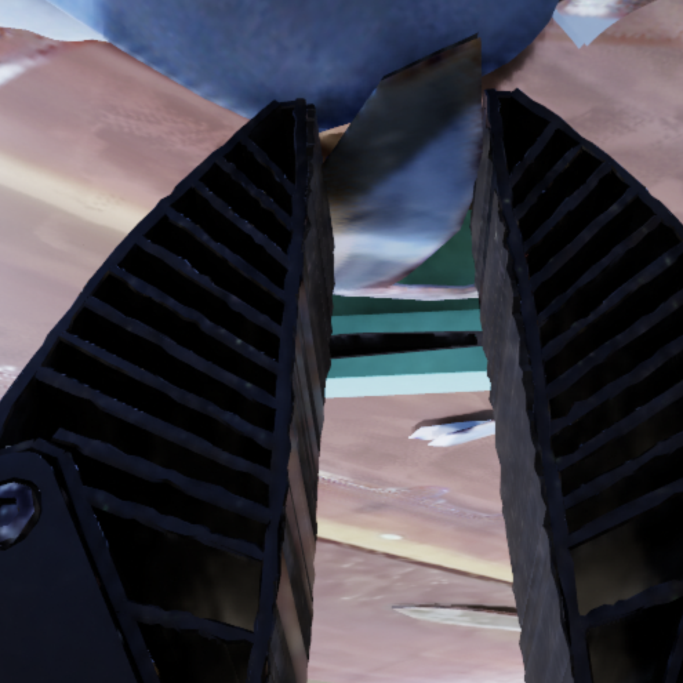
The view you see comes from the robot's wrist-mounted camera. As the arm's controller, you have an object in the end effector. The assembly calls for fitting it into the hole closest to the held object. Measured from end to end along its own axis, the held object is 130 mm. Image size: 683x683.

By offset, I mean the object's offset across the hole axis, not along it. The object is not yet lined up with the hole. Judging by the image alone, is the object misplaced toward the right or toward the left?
Toward the right
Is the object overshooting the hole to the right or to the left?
right
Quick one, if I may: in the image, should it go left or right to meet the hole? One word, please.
left
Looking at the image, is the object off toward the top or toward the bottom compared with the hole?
It's off toward the top of the image.
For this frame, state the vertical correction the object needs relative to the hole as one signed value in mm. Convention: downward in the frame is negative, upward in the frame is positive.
-9.0 mm
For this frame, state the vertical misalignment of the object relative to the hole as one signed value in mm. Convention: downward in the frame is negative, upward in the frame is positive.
+9.0 mm
